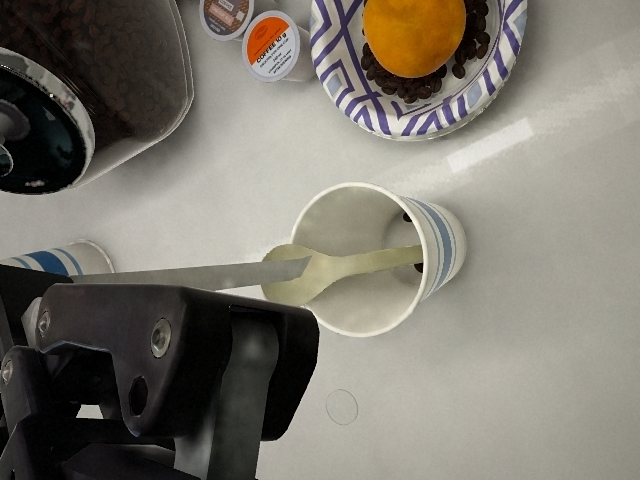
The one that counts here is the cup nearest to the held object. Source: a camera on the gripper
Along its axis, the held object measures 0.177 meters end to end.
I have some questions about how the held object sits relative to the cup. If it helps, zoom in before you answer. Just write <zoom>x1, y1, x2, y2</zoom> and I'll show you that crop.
<zoom>170, 40, 520, 390</zoom>
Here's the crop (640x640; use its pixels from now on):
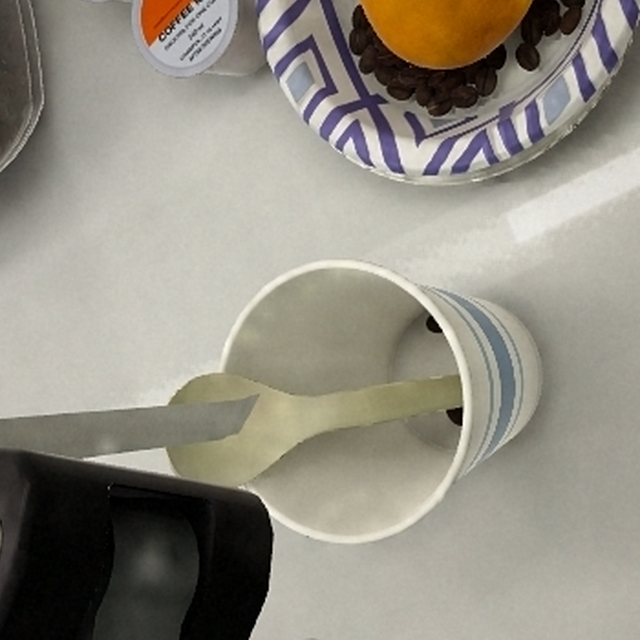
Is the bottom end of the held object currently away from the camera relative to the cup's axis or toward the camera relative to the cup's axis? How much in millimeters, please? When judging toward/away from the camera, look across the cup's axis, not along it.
toward, 8.2 mm
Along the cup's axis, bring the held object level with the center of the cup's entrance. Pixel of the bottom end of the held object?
(359, 393)
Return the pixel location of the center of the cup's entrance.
(336, 402)
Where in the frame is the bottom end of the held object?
(249, 414)
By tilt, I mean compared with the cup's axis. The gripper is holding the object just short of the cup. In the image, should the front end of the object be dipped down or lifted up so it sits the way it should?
up
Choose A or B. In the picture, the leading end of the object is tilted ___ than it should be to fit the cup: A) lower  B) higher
A
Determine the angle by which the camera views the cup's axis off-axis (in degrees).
27°
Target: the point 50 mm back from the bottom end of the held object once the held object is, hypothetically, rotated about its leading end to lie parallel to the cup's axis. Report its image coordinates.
(137, 435)
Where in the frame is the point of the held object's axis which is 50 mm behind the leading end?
(136, 425)
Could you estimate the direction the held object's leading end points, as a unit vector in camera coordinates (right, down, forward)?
[0.50, -0.02, 0.87]
